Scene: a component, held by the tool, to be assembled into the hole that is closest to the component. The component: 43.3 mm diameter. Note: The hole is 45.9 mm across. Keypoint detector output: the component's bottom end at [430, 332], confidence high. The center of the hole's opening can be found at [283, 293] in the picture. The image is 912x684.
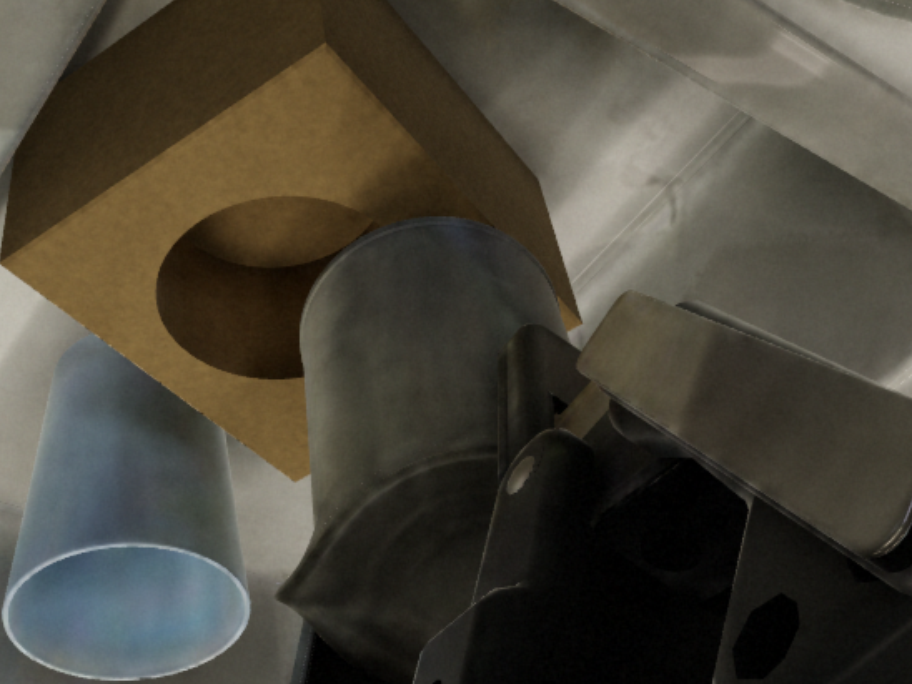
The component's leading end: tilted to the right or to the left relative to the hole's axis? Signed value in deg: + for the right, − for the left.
1
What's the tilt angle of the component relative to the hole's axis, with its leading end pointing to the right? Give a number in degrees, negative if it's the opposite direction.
1
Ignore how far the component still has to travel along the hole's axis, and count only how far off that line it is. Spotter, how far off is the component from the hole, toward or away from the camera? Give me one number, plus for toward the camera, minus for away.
+8.6 mm
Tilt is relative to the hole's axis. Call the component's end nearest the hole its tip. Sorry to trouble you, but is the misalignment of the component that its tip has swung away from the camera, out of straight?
Yes
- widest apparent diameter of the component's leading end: 260 px
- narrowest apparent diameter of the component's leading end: 219 px
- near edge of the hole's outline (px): [266, 197]
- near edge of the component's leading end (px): [419, 216]
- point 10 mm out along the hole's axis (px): [286, 332]
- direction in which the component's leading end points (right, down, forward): [-0.10, -0.49, 0.86]
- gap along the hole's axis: 23.0 mm
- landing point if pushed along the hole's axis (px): [413, 240]
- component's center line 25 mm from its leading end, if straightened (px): [452, 448]
